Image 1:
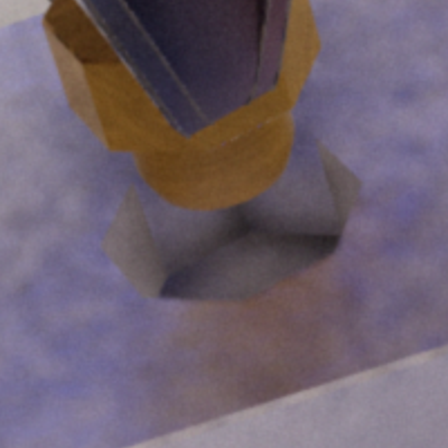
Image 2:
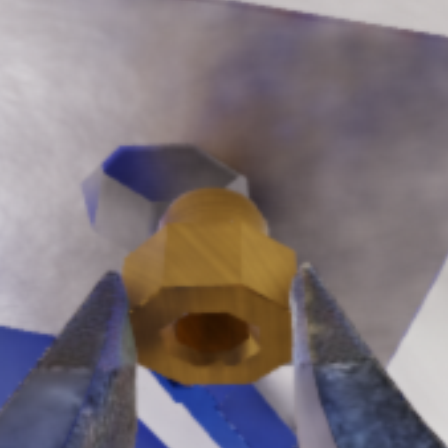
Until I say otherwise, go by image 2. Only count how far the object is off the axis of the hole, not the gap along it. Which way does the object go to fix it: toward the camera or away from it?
Toward the camera, 1.5 mm.
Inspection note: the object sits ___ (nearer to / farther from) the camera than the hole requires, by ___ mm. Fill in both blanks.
Farther from, 1.5 mm
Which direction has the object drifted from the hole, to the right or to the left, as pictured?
It has drifted to the right.
